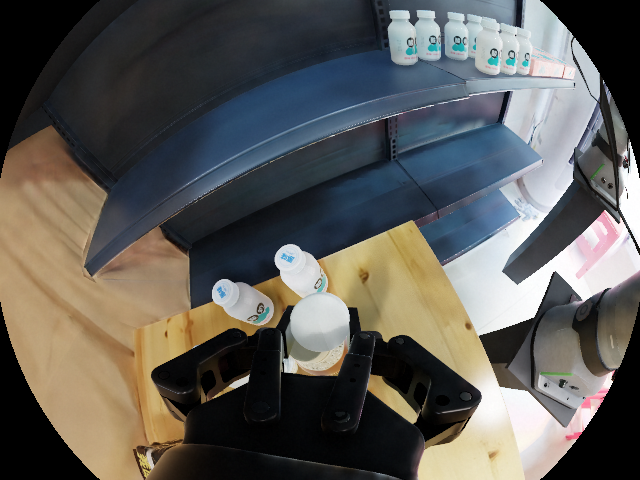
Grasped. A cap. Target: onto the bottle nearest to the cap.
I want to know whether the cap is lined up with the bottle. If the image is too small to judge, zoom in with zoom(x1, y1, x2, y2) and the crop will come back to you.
zoom(250, 260, 410, 420)
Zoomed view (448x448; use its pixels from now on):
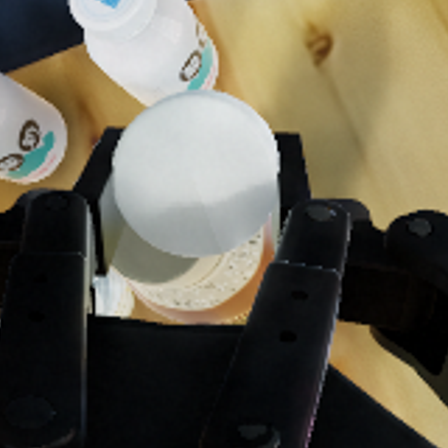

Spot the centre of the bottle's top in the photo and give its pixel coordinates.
(152, 227)

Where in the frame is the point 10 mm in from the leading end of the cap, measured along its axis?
(196, 174)

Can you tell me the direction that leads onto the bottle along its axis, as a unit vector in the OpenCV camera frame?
[0.24, 0.48, 0.84]

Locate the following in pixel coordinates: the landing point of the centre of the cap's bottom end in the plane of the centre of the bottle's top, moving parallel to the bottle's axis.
(209, 172)

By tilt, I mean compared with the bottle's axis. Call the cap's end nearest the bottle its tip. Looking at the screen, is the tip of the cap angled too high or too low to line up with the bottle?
Too high

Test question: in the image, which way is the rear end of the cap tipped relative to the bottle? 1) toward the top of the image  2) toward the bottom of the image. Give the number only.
2

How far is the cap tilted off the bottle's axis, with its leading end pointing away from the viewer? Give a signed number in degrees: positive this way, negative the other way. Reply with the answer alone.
15

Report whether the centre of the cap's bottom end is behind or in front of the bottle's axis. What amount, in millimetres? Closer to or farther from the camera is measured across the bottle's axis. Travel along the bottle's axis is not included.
8.6 mm in front

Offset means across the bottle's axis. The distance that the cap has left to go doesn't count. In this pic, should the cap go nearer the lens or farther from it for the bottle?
Farther
